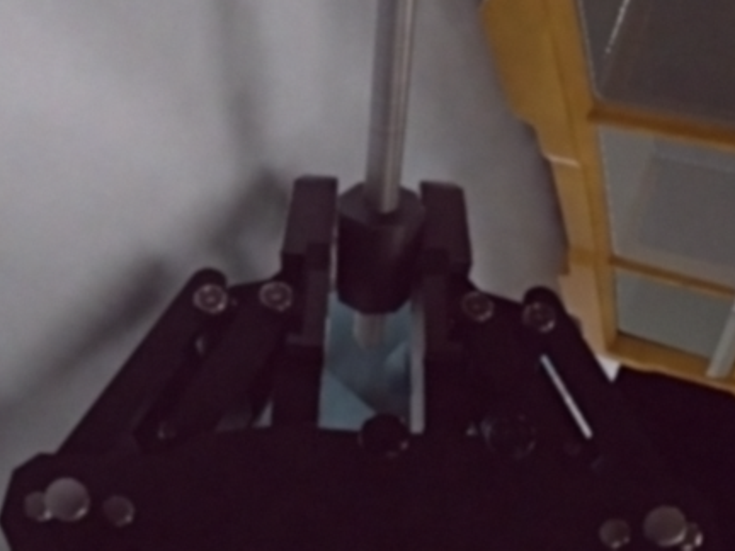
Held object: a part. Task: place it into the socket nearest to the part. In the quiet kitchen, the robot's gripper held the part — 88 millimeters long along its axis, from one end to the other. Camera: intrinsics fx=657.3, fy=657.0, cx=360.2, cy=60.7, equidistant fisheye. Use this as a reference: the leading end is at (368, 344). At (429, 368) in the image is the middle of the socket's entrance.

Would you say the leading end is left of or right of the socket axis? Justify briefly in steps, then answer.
Leading end at (368, 344), socket at (429, 368)
Gap along the axis ≈ 4.6 mm
Pushed straight in, it lands at (370, 359)
Its miss has a component of 58.3 px left
Scale that way ≈ 4.99 px/mm
Offset = 58.3 / 4.99 = 11.7 mm
So: Left

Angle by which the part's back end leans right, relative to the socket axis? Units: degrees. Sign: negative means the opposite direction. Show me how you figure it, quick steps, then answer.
Leading end at (368, 344)
50 mm back along its center line: (387, 123)
If it were straight, that would be at (344, 121)
The difference has a component of 42.7 px right
At about 6.28 px/mm, that's 42.7 / 6.28 = 6.8 mm
Its back end leans asin(6.8 / 50) = 8° that way, so its leading end points left
So: 8

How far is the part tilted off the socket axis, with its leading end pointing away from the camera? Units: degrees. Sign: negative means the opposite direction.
1

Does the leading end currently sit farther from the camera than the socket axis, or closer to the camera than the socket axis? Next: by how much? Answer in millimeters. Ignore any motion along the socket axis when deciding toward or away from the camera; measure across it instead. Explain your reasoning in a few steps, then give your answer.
Leading end at (368, 344), socket at (429, 368)
Gap along the axis ≈ 4.6 mm
Pushed straight in, it lands at (370, 359)
Its miss has a component of 12.6 px farther from the camera
Scale that way ≈ 3.53 px/mm
Offset = 12.6 / 3.53 = 3.6 mm
So: Farther, 3.6 mm
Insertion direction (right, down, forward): [0.08, 0.93, 0.35]
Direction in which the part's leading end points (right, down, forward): [-0.05, 0.93, 0.37]
